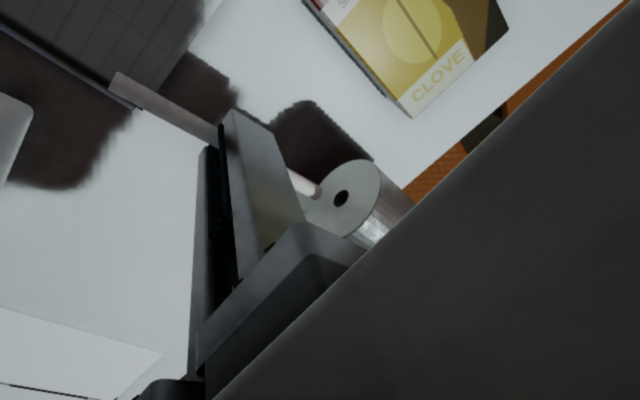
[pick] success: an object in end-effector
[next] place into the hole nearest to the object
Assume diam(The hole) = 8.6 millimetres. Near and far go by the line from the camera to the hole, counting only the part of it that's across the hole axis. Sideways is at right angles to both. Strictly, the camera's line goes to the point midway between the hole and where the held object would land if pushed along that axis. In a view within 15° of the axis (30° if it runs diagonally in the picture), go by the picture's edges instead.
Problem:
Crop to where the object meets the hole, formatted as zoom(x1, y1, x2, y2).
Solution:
zoom(260, 150, 360, 250)
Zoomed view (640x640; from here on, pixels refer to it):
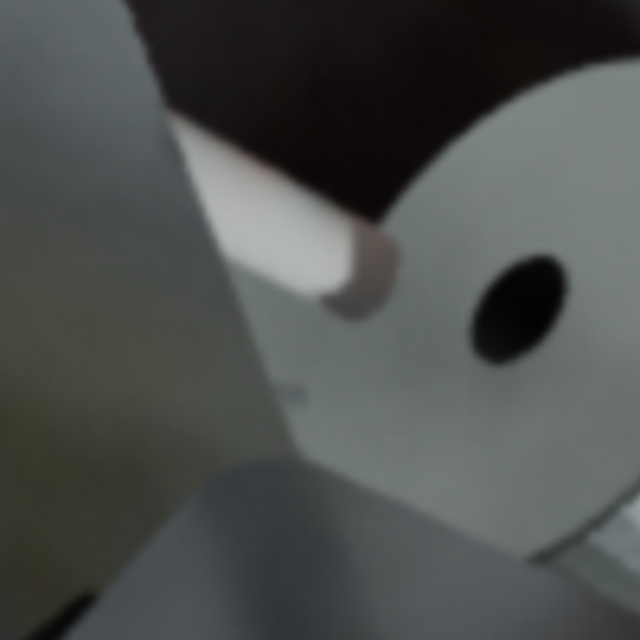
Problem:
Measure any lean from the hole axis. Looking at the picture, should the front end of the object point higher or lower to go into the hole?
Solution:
lower
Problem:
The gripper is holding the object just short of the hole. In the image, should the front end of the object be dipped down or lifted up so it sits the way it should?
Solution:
down
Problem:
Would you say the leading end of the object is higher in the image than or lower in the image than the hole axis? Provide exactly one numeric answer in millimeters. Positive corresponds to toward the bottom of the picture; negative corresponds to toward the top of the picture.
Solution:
5
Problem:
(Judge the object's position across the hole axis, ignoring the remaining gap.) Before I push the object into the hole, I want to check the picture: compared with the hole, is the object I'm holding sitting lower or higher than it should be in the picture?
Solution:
lower
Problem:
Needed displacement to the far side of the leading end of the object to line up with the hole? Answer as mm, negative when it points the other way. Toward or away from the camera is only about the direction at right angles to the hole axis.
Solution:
-9
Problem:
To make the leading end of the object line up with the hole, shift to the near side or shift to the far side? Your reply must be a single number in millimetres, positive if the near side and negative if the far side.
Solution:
9
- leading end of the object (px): x=372, y=280
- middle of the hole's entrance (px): x=518, y=309
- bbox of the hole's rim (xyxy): [470, 255, 567, 364]
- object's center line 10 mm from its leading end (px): x=266, y=222
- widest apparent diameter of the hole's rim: 125 px
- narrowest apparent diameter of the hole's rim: 76 px
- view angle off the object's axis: 57°
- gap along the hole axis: 5 mm
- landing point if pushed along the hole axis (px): x=418, y=313
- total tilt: 7°
